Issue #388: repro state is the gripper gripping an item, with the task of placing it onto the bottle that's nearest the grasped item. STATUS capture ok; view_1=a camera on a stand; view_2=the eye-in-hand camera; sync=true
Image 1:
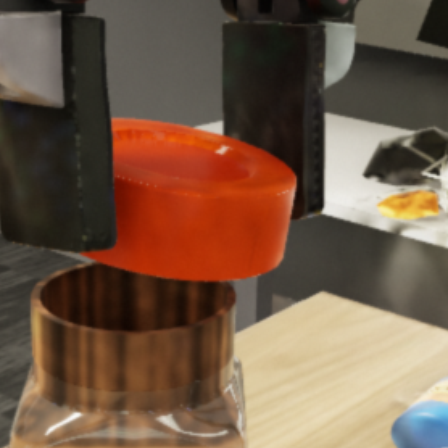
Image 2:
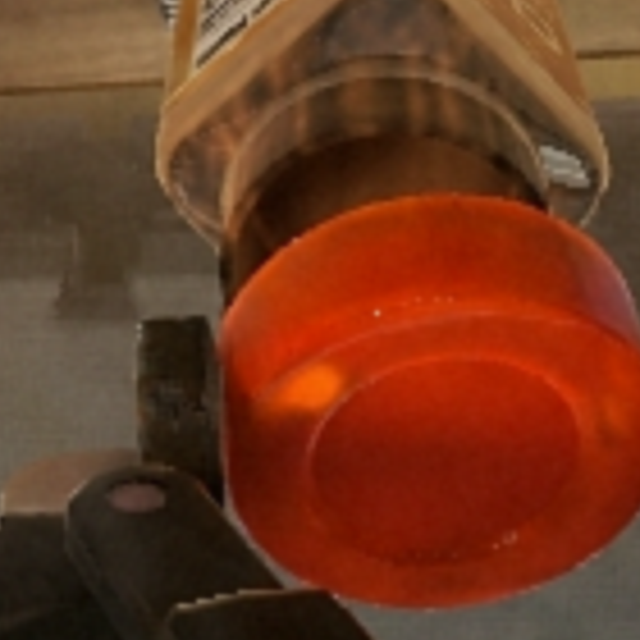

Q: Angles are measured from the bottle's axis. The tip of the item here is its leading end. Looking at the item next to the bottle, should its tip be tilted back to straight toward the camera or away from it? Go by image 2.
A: Its tip should be tilted back away from the camera.
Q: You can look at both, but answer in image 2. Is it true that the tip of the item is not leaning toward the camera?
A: No
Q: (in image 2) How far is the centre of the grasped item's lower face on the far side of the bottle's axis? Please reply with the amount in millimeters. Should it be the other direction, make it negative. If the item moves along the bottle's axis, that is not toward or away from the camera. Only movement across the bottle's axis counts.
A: 4.2
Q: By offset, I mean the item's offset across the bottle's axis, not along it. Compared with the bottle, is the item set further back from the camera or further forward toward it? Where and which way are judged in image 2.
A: Further back
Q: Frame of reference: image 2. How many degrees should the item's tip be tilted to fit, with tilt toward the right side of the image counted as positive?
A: 5.0°
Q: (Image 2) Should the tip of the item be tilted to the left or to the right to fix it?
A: The tip should be tilted to the right.
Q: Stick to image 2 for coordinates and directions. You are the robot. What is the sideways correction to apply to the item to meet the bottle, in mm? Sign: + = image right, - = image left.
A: -3.0 mm
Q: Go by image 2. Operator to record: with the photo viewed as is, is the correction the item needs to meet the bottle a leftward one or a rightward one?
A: Leftward
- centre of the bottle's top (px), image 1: x=134, y=294
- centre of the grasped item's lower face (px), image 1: x=163, y=232
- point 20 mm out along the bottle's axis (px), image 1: x=134, y=191
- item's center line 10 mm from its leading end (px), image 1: x=172, y=181
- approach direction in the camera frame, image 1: [-0.07, 0.93, 0.35]
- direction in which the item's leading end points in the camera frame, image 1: [-0.22, 0.92, 0.33]
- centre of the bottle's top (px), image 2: x=385, y=273
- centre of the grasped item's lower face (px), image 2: x=422, y=365
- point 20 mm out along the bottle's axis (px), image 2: x=394, y=377
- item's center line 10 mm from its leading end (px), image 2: x=438, y=430
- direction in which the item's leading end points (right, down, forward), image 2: [0.00, -0.64, 0.77]
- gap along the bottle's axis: 12.2 mm
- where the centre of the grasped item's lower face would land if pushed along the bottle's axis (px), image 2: x=415, y=303
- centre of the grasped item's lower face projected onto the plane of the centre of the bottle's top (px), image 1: x=162, y=294
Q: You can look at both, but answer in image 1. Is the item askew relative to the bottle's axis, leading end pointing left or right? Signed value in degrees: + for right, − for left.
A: -8.7
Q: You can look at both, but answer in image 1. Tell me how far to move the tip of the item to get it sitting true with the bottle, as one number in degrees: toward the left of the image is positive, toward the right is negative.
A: -8.7°
